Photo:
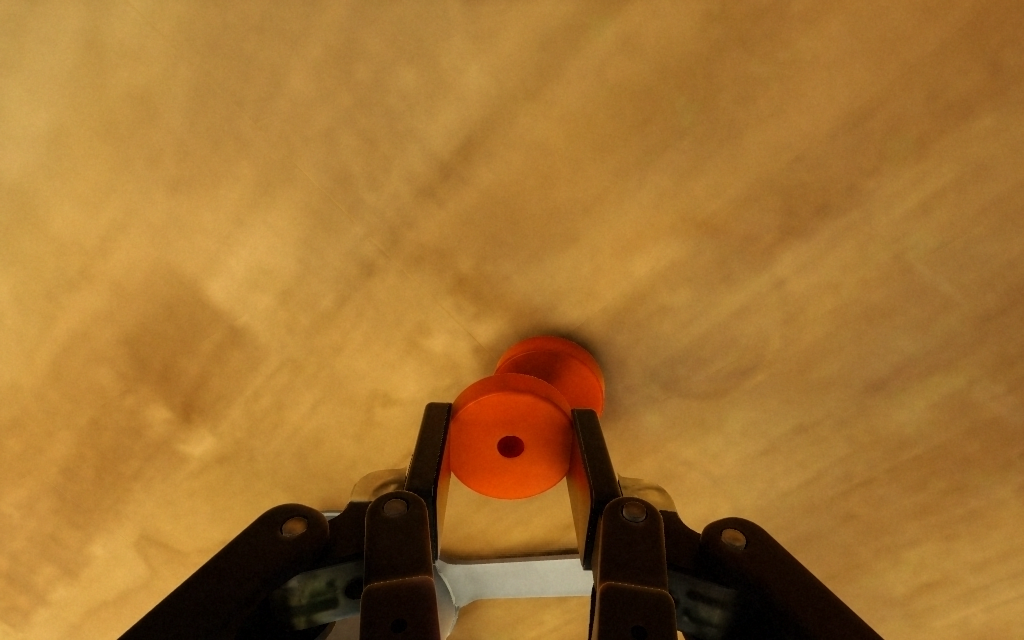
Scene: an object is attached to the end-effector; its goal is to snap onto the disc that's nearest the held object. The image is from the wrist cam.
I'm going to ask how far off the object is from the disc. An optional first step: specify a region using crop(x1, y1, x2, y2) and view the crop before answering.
crop(400, 240, 670, 510)
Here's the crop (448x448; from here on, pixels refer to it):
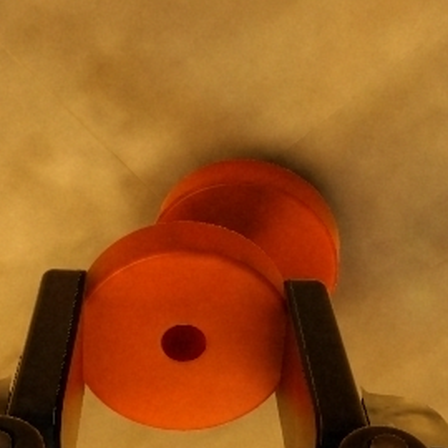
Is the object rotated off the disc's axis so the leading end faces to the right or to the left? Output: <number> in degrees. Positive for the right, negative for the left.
-10
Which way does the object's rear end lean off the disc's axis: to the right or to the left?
Right
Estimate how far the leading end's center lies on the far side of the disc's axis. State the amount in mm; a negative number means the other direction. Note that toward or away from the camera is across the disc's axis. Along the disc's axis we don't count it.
-0.9
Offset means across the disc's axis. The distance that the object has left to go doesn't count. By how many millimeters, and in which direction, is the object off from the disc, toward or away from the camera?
0.9 mm toward the camera
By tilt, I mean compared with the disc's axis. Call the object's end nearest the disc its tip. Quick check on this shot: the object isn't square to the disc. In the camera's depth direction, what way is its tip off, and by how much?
Away from the camera, 2°
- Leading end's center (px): [183, 309]
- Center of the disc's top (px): [241, 266]
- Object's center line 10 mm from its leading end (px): [183, 346]
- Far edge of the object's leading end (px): [165, 392]
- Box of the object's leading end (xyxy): [77, 218, 288, 392]
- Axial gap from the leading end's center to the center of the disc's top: 18.6 mm
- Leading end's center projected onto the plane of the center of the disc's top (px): [199, 251]
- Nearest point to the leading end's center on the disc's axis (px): [229, 325]
